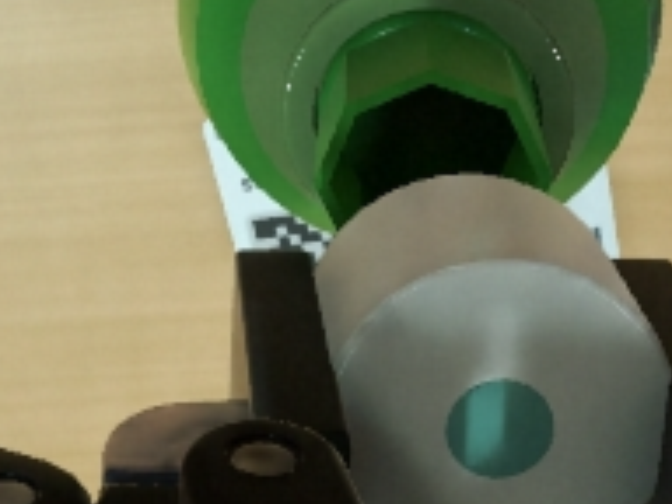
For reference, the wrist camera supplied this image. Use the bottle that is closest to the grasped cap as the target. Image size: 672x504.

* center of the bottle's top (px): (432, 181)
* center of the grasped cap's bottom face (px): (459, 320)
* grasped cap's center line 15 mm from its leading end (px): (487, 396)
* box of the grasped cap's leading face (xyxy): [300, 171, 617, 463]
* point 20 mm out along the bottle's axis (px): (440, 266)
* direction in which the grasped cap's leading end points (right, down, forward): [-0.02, -0.26, 0.96]
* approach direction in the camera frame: [0.09, -0.30, 0.95]
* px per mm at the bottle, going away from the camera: 8.8

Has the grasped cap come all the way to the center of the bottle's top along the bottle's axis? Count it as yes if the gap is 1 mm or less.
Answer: no
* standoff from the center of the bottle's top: 21 mm
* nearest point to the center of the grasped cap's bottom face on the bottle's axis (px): (441, 272)
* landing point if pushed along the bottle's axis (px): (448, 225)

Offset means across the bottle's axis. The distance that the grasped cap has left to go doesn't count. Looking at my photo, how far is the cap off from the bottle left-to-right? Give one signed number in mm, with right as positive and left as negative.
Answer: +1 mm

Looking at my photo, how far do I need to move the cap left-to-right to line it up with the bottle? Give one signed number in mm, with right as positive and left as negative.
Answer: -1 mm

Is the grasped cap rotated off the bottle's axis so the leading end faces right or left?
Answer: left

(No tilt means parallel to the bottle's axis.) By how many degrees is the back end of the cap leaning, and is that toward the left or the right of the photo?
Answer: 6°, toward the right.

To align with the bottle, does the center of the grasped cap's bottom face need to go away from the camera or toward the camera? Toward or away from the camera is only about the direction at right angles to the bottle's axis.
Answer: toward

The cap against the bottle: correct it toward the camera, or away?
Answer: toward the camera
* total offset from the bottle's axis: 5 mm
